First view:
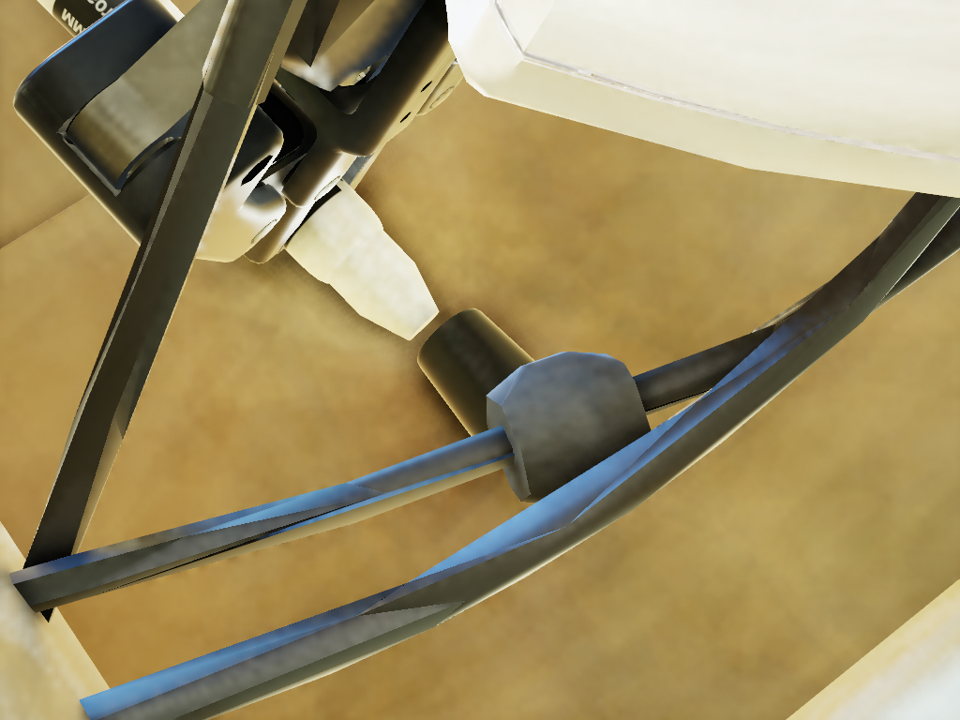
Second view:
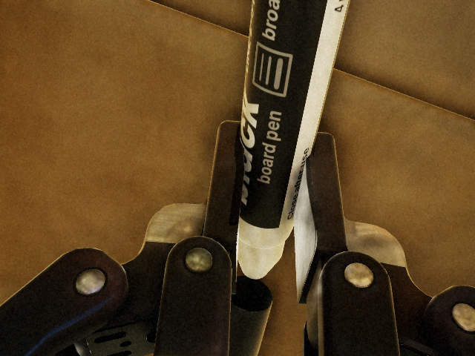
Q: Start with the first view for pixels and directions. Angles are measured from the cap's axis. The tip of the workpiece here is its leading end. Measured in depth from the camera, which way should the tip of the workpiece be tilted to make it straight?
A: Toward the camera

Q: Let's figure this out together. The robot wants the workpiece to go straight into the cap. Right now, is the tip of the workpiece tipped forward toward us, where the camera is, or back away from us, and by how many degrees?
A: Back away from us, 15 degrees.

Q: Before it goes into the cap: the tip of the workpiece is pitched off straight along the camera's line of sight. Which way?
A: Away from the lens

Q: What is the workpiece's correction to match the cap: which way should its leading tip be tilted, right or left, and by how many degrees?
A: Left, 3 degrees

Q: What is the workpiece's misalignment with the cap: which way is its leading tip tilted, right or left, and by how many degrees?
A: Right, 3 degrees

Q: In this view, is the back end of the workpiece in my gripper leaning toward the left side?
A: Yes

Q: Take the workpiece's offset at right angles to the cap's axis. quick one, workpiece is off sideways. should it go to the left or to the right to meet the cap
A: to the right

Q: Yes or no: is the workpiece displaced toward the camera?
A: No
